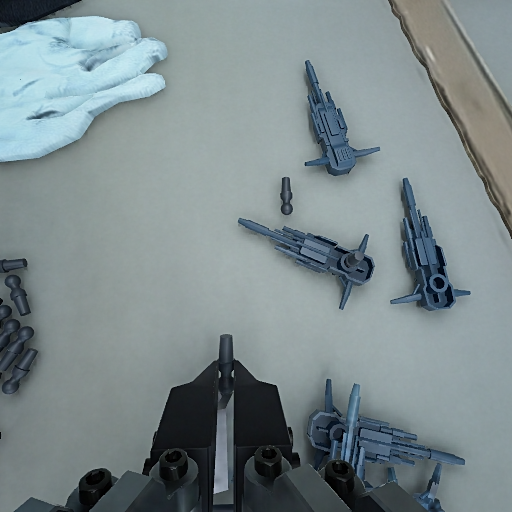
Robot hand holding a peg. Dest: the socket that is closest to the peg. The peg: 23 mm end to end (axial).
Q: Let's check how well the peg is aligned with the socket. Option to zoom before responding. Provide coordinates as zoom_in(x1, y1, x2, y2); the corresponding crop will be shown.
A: zoom_in(160, 310, 280, 430)
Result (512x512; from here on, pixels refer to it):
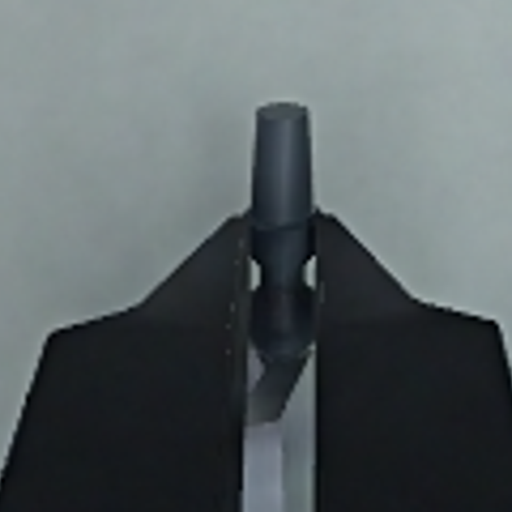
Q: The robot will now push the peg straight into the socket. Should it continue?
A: Not yet. Shift the peg 8.2 mm left. Then push it straight in.
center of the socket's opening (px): (190, 373)
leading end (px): (282, 355)
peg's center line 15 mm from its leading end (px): (282, 197)
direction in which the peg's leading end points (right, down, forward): [-0.01, 0.99, 0.11]
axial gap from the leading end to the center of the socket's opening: 0.0 mm
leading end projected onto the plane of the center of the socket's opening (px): (282, 356)
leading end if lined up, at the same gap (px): (190, 372)
